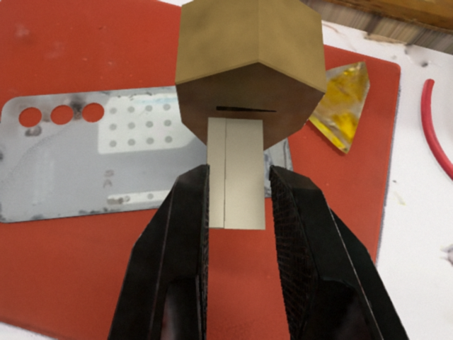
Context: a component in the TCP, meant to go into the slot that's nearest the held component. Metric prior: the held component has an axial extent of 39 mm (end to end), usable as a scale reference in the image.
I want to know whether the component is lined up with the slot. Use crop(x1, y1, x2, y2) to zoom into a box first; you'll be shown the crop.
crop(150, 30, 360, 240)
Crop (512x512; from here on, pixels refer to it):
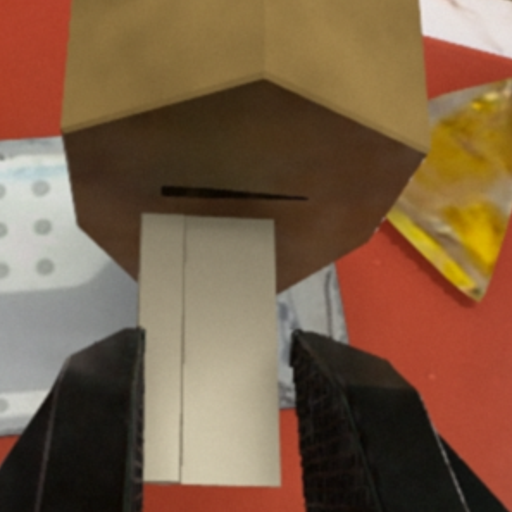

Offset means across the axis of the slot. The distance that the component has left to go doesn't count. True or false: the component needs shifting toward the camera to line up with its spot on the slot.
True

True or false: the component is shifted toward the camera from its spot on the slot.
False

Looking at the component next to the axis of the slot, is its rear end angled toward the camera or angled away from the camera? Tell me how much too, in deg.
1.8 degrees toward

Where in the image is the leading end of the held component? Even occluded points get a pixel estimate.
(207, 217)

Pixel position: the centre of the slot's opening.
(235, 194)

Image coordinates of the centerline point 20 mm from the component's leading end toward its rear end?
(207, 346)

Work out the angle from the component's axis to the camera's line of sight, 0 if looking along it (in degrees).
61.5

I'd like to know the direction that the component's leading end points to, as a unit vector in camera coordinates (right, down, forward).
[0.02, -0.94, 0.33]

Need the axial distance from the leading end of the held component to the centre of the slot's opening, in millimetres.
2

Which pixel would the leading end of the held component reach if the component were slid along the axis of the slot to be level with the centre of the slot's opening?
(208, 205)

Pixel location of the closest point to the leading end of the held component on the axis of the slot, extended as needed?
(234, 207)

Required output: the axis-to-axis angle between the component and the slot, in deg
1.9
